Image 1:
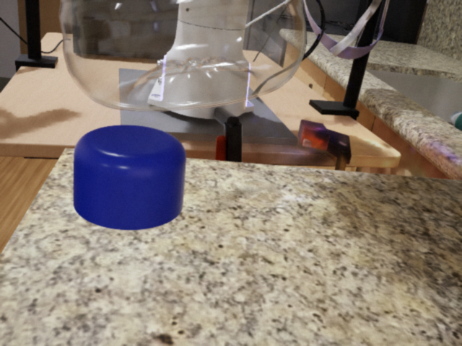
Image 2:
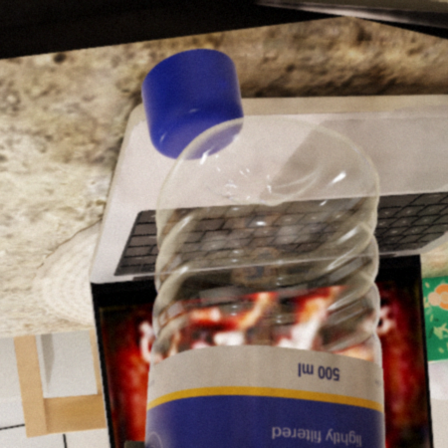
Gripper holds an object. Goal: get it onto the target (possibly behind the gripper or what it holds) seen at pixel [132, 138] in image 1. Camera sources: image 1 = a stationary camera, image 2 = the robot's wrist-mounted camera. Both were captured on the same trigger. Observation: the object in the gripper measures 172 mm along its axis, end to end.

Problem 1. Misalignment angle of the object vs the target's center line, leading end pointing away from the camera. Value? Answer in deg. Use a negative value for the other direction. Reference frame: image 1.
-1
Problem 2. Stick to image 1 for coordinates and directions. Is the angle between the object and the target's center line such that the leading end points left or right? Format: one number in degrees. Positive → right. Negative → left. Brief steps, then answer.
Leading end at (194, 87)
20 mm back along its center line: (184, 12)
If it were straight, that would be at (201, 13)
The difference has a component of 16.4 px left
At about 3.81 px/mm, that's 16.4 / 3.81 = 4.3 mm
Its rear end leans asin(4.3 / 20) = 12° that way, so its leading end points right
Answer: 12
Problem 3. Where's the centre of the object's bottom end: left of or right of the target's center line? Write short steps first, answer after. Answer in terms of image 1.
Leading end at (194, 87), target at (132, 138)
Gap along the axis ≈ 14.3 mm
Pushed straight on, it lands at (189, 134)
Its miss has a component of 56.9 px right
Scale that way ≈ 3.55 px/mm
Offset = 56.9 / 3.55 = 16.0 mm
Answer: right
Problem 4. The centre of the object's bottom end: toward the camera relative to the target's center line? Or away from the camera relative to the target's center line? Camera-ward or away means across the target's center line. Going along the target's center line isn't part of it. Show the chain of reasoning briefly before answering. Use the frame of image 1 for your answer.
Image 1: leading end at (194, 87), target at (132, 138)
Image 2: leading end at (261, 168), target at (198, 140)
Let g be the gap along the axis, d the offset away from image 1's camera, and s the offset to the right in image 1
s ≈ 16.1 mm
In image 1 it looks 15.4 mm out along the axis: 0.93 g + 0.36 d - 0.02 s = 15.4
In image 2 it looks 12.4 mm out along the axis: 0.87 g - 0.45 d + 0.19 s = 12.4
Solving: g = 14.3 mm, d = 6.8 mm
Answer: away
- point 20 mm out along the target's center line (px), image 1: (135, 66)
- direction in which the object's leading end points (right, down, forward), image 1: [0.09, 0.91, 0.41]
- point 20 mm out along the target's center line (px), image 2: (208, 198)
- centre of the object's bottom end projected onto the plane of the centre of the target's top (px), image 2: (253, 126)
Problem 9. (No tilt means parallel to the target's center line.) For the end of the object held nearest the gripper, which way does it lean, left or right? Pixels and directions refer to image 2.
left
